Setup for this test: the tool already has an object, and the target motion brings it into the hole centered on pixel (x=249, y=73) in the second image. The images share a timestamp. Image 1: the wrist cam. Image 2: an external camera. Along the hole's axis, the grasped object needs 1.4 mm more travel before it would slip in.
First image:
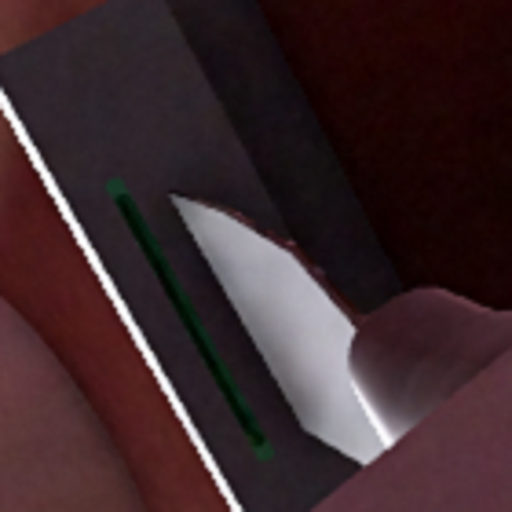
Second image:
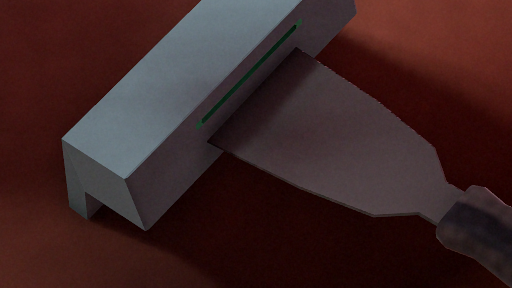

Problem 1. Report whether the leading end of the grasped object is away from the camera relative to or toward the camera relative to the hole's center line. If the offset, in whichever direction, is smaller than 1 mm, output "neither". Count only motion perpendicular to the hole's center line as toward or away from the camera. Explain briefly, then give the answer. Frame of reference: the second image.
Leading end at (252, 94), hole at (249, 73)
Gap along the axis ≈ 1.4 mm
Pushed straight in, it lands at (249, 92)
Its miss has a component of 9.2 px away from the camera
Scale that way ≈ 1.47 px/mm
Offset = 9.2 / 1.47 = 6.3 mm
Answer: away
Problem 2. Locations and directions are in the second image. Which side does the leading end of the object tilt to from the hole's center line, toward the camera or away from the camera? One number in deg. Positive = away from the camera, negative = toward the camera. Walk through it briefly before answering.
If it were straight, the object would be seen about 59° from end-on
It's seen about 59° from end-on
Its back end leans 59 - 59 = 0°
Answer: 0
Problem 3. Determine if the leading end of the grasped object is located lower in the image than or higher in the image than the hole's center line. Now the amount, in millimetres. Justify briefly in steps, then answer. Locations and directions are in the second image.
Leading end at (252, 94), hole at (249, 73)
Gap along the axis ≈ 1.4 mm
Pushed straight in, it lands at (249, 92)
Its miss has a component of 16.6 px down in the image
Scale that way ≈ 2.83 px/mm
Offset = 16.6 / 2.83 = 5.9 mm
Answer: lower, 5.9 mm
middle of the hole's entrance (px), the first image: (192, 322)
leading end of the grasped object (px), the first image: (240, 312)
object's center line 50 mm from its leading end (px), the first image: (317, 348)
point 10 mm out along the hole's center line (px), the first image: (202, 329)
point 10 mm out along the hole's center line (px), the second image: (270, 85)
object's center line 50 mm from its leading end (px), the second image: (360, 156)
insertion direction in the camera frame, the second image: [-0.74, -0.45, 0.50]
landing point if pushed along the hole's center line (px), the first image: (238, 311)
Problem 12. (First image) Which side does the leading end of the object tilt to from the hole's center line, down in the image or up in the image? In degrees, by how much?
0°
